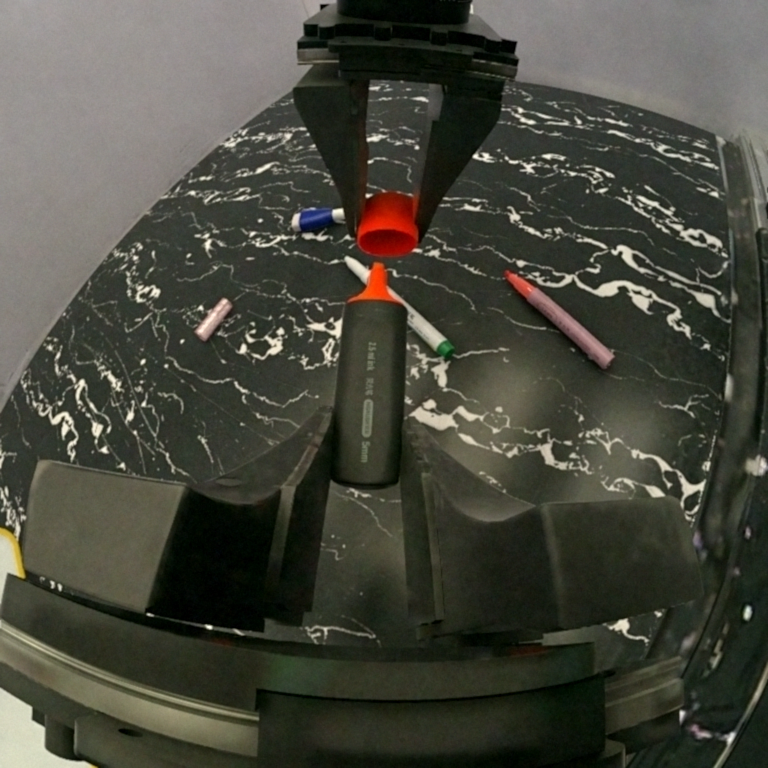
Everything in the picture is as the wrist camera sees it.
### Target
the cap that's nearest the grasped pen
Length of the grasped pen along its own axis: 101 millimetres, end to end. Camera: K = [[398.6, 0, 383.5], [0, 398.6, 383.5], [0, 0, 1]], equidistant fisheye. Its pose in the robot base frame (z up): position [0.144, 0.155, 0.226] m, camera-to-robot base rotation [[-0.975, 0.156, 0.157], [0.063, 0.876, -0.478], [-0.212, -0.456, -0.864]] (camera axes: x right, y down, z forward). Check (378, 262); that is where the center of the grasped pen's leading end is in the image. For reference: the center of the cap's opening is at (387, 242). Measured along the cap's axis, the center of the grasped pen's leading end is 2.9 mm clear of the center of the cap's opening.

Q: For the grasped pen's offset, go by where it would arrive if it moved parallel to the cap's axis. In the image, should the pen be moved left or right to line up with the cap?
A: Right

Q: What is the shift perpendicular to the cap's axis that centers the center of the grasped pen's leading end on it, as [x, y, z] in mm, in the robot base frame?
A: [-5.8, 0.3, 8.8]

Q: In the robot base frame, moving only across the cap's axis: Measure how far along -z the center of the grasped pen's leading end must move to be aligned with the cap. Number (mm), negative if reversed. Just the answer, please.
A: -8.8

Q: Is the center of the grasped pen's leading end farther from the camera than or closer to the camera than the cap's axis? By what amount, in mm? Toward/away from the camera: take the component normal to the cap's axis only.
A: 10.1 mm farther

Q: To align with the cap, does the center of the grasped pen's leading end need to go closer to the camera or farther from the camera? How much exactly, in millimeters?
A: 10.1 mm closer

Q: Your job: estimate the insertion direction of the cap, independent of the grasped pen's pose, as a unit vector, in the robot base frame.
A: [-0.11, -0.99, -0.04]

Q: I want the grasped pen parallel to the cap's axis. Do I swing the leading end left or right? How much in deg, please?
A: 0°

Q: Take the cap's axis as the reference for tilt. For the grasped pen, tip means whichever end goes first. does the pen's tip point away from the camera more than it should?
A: no

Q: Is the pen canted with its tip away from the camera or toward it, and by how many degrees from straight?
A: Tip toward the camera, 5°

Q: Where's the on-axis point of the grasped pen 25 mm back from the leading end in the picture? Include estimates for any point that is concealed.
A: (375, 306)

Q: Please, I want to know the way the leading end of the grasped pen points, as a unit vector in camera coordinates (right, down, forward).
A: [0.05, -0.91, 0.42]

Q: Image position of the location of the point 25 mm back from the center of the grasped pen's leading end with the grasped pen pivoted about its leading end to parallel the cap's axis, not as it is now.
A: (375, 303)

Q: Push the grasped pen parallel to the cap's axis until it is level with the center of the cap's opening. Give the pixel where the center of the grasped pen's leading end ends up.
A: (379, 258)
